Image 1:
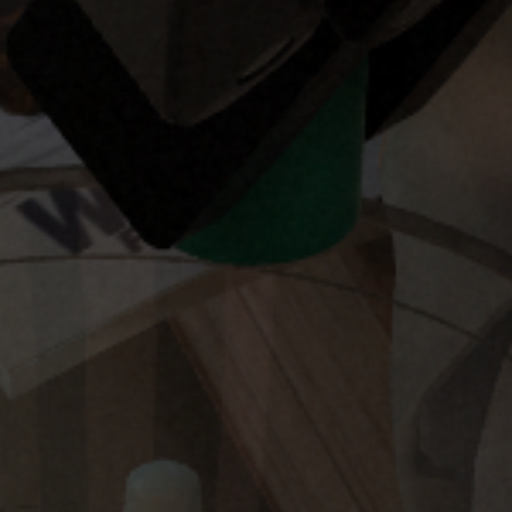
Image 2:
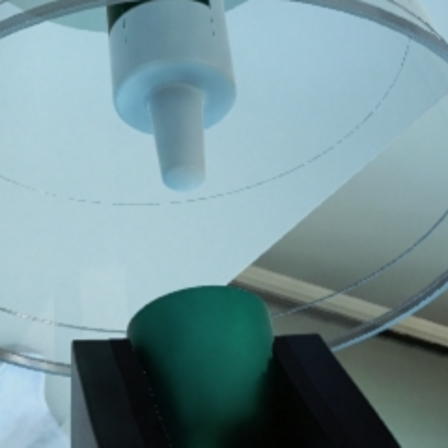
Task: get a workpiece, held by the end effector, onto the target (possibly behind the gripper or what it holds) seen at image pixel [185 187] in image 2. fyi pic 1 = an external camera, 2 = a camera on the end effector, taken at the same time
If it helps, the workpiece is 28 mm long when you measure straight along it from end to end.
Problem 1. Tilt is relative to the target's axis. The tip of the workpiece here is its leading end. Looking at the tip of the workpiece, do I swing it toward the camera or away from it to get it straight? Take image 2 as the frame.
Away

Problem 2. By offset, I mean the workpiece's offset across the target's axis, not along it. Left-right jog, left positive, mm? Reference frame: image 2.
-1 mm

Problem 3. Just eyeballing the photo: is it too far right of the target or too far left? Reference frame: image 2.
It's too far left.

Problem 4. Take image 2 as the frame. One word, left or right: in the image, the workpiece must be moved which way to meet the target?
right

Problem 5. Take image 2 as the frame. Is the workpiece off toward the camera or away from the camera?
toward the camera

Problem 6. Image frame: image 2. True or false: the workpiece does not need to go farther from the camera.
False
